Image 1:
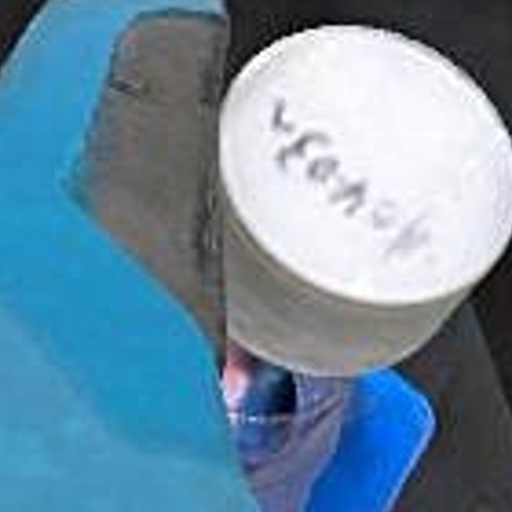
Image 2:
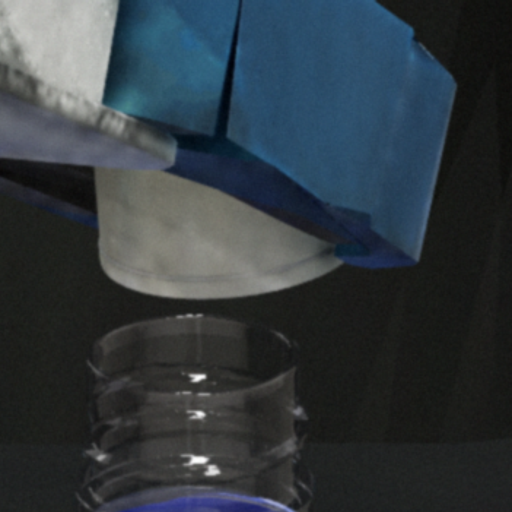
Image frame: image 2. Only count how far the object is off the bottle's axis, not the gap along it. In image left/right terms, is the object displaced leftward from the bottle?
No

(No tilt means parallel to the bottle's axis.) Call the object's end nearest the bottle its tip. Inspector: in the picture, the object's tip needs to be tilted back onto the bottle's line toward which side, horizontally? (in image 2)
Left

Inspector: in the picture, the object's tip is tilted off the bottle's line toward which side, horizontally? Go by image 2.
Right

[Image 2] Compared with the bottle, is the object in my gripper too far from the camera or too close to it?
It's too far from the camera.

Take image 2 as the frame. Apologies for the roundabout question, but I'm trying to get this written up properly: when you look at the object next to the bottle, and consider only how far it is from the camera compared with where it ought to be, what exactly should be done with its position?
Move it closer to the camera

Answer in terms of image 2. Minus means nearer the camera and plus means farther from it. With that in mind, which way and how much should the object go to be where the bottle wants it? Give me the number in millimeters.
-4 mm
